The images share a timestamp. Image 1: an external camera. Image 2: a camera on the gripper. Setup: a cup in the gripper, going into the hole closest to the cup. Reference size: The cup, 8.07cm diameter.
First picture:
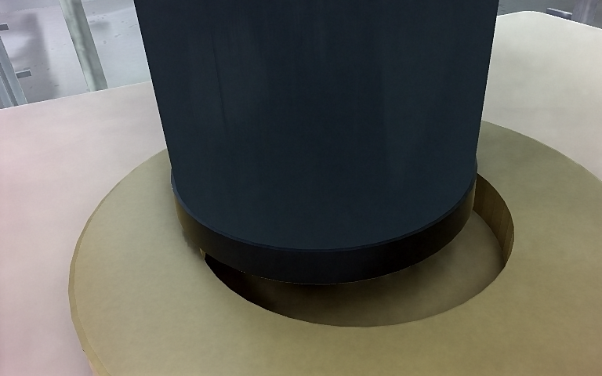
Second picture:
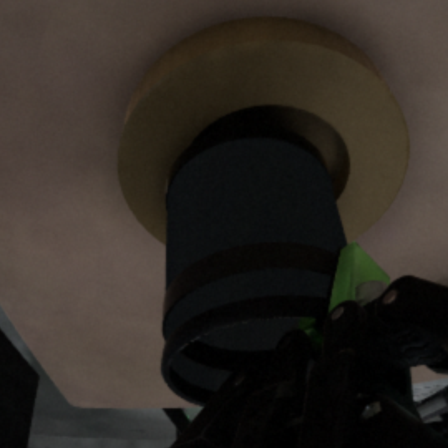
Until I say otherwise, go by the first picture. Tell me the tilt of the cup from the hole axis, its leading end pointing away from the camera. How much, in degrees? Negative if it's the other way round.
+1
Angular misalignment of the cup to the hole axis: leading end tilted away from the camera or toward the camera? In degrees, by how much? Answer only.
Away, 1°
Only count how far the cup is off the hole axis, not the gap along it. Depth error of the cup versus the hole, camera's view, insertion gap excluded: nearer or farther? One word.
farther
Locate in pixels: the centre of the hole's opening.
(350, 208)
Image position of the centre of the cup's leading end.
(322, 183)
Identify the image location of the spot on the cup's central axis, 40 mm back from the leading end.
(316, 42)
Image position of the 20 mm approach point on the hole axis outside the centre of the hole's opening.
(351, 143)
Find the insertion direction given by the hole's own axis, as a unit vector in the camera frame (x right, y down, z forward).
[0.05, 0.84, 0.55]
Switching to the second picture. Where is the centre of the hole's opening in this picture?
(266, 176)
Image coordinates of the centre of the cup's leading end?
(248, 189)
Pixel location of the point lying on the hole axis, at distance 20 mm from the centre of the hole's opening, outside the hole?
(270, 205)
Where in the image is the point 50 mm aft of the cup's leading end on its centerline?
(258, 271)
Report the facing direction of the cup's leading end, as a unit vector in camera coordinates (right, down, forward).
[-0.12, -0.63, 0.77]
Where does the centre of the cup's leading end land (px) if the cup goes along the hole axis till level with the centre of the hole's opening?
(248, 184)
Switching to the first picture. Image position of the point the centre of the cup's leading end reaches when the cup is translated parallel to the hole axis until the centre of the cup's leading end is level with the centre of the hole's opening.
(322, 195)
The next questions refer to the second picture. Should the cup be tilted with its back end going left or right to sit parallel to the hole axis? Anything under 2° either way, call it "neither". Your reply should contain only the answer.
neither
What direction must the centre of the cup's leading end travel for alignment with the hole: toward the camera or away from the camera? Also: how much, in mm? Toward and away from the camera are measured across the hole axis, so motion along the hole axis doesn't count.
Toward, 3.4 mm
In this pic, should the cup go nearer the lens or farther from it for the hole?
Nearer
